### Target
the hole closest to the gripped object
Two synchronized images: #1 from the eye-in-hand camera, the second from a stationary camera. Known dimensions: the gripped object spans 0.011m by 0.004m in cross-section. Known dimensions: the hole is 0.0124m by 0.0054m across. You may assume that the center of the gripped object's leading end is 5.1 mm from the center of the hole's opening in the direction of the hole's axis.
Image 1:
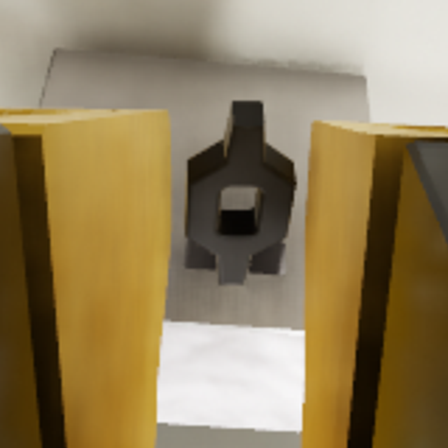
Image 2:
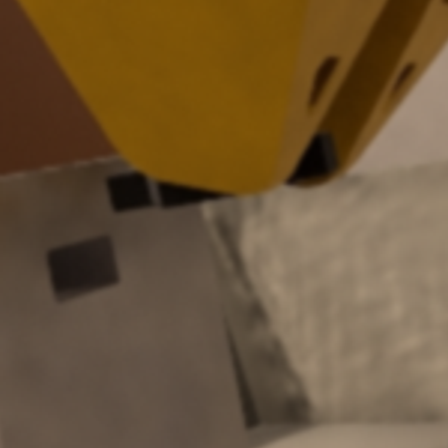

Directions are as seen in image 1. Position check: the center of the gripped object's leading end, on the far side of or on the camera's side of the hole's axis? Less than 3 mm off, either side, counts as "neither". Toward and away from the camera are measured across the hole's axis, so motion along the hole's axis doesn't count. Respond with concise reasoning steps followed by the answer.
Image 1: leading end at (230, 272), hole at (235, 254)
Image 2: leading end at (116, 192), hole at (84, 267)
Let g be the gap along the axis, d the offset away from image 1's camera, and s the offset to the right in image 1
s ≈ -0.3 mm
In image 1 it looks -2.1 mm out along the axis: 0.65 g + 0.76 d = -2.1
In image 2 it looks -7.1 mm across the axis (down is positive): 1.0 d = -7.1
Solving: g = 5.1 mm, d = -7.1 mm
Answer: Camera's side
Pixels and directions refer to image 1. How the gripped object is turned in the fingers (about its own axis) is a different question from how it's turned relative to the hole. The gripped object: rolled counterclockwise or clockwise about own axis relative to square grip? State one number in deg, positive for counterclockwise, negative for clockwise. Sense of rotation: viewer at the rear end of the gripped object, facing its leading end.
5
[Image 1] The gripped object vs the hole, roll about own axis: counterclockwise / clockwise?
Counterclockwise
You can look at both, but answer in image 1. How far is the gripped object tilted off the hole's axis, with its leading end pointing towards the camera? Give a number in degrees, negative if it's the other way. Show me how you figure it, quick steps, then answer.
If it were straight, the gripped object would be seen about 39° from end-on
It's seen about 40° from end-on
Its rear end leans 40 - 39 = 1° away from the camera, so its leading end points towards the camera
Answer: 1
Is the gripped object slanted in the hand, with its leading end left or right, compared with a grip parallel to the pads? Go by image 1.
Left
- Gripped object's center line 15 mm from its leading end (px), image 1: (240, 178)
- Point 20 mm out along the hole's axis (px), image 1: (251, 134)
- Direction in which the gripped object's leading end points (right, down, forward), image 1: [-0.09, 0.72, 0.69]
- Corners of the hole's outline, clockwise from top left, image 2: (45, 251), (110, 233), (120, 282), (55, 304)
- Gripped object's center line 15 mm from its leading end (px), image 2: (245, 168)
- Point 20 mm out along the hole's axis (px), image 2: (254, 239)
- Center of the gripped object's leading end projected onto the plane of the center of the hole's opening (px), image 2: (75, 200)
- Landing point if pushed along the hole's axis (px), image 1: (226, 300)
